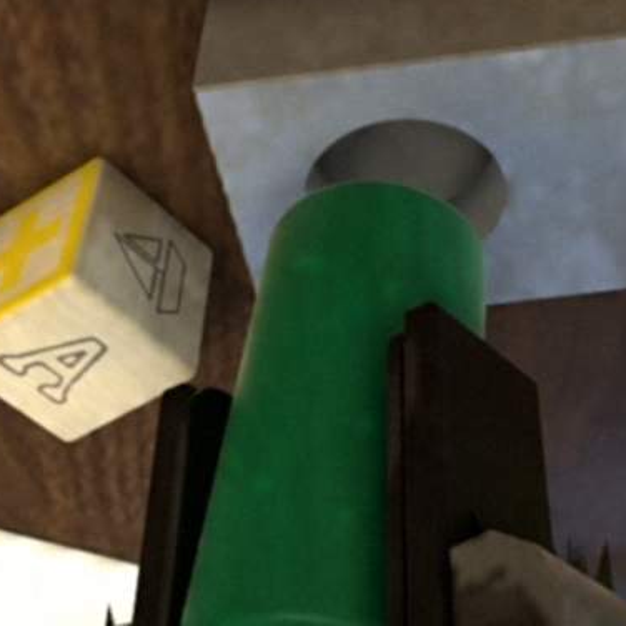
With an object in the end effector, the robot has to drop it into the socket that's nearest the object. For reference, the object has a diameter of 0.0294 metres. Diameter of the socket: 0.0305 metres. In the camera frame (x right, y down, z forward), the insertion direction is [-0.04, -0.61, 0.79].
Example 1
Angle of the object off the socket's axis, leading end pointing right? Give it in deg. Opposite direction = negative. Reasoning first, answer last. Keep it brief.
Leading end at [378, 257]
50 mm back along its center line: [331, 609]
If it were straight, that would be at [382, 605]
The difference has a component of 51.1 px left
At about 9.75 px/mm, that's 51.1 / 9.75 = 5.2 mm
Its tail end leans asin(5.2 / 50) = 6° that way, so its leading end points right
Answer: 6
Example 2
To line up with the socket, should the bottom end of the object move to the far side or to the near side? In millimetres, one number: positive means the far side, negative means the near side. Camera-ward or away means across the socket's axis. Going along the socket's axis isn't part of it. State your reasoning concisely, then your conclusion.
Leading end at [378, 257], socket at [405, 198]
Gap along the axis ≈ 19.4 mm
Pushed straight in, it lands at [377, 163]
Its miss has a component of 35.2 px to the near side
Scale that way ≈ 5.04 px/mm
Offset = 35.2 / 5.04 = 7.0 mm
Answer: 7.0
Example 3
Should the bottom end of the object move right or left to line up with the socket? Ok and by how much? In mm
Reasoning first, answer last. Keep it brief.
Leading end at [378, 257], socket at [405, 198]
Gap along the axis ≈ 19.4 mm
Pushed straight in, it lands at [377, 163]
Its miss has a component of 27.5 px left
Scale that way ≈ 6.72 px/mm
Offset = 27.5 / 6.72 = 4.1 mm
Answer: right, 4.1 mm
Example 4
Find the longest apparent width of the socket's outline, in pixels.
202 px
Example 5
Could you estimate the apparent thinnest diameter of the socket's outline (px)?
150 px
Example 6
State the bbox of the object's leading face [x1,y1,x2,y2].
[269, 177, 486, 329]
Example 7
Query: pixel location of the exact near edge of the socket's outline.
[404, 118]
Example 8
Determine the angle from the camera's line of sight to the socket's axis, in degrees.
42 deg
